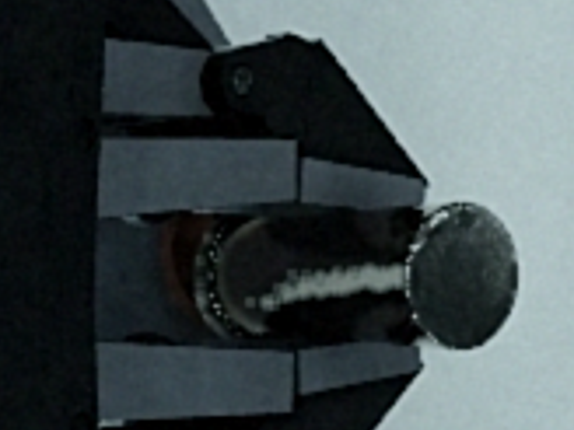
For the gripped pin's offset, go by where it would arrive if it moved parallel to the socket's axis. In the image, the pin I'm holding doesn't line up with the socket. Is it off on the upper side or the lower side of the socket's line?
lower
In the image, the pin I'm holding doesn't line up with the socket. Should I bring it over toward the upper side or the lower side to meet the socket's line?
upper
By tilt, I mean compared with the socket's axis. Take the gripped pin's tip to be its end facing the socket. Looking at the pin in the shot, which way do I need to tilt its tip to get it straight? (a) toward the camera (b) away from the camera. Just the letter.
a
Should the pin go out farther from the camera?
Yes
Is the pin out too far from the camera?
No
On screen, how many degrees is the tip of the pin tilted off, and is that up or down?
4.1°, down
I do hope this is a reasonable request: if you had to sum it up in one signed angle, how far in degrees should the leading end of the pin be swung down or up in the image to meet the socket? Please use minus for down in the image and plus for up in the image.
+4.1°
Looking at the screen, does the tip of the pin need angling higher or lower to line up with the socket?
Higher
